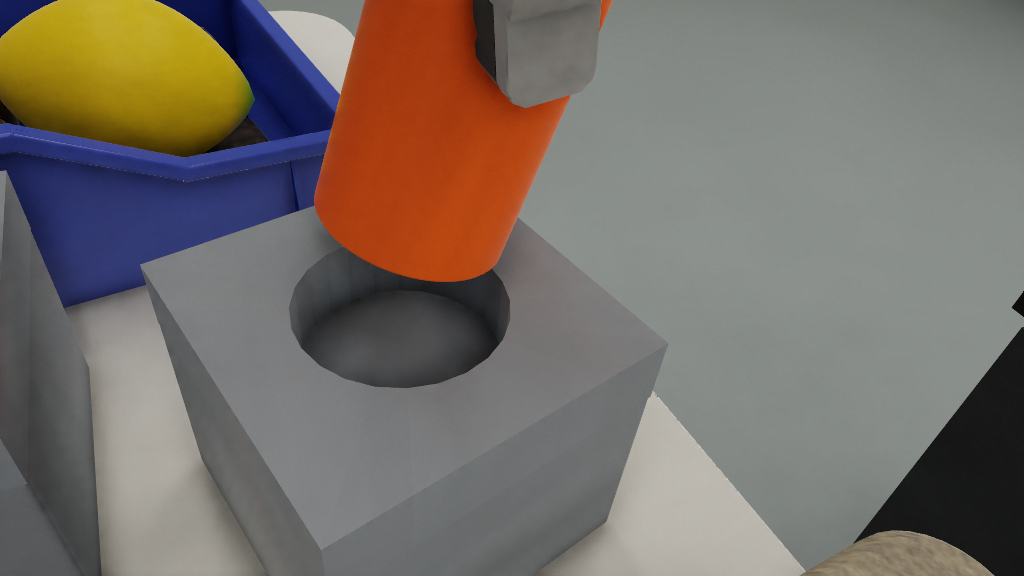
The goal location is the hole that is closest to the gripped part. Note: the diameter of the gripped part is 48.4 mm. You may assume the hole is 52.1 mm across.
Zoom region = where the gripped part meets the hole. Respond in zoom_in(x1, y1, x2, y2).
zoom_in(100, 0, 620, 520)
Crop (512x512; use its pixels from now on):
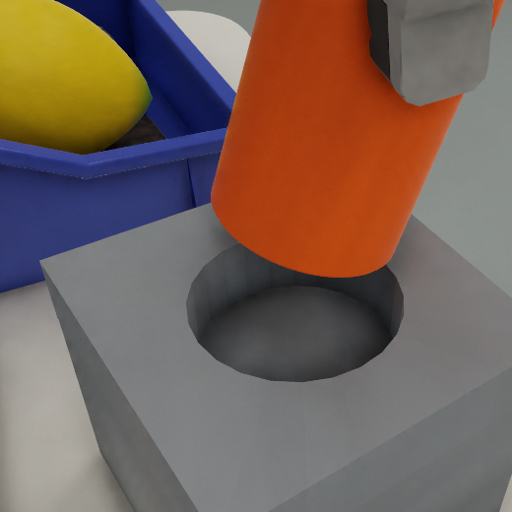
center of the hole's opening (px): (297, 299)
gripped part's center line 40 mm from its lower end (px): (355, 75)
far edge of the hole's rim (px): (297, 231)
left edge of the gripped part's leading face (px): (210, 194)
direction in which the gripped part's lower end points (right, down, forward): [-0.36, 0.76, 0.54]
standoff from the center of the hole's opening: 9.7 mm
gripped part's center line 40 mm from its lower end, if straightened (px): (306, 74)
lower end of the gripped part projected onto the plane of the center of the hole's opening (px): (305, 247)

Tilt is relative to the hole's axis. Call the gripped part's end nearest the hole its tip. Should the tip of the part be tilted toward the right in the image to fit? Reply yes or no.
yes

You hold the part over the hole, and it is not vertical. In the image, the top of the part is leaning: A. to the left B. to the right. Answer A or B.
B

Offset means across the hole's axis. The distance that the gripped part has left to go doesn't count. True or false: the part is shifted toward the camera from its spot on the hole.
False

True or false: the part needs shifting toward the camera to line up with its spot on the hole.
True

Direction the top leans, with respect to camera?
Away from the camera.

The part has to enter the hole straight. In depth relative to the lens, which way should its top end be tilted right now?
Toward the lens

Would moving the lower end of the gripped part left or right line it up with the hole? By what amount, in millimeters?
left, 2.0 mm
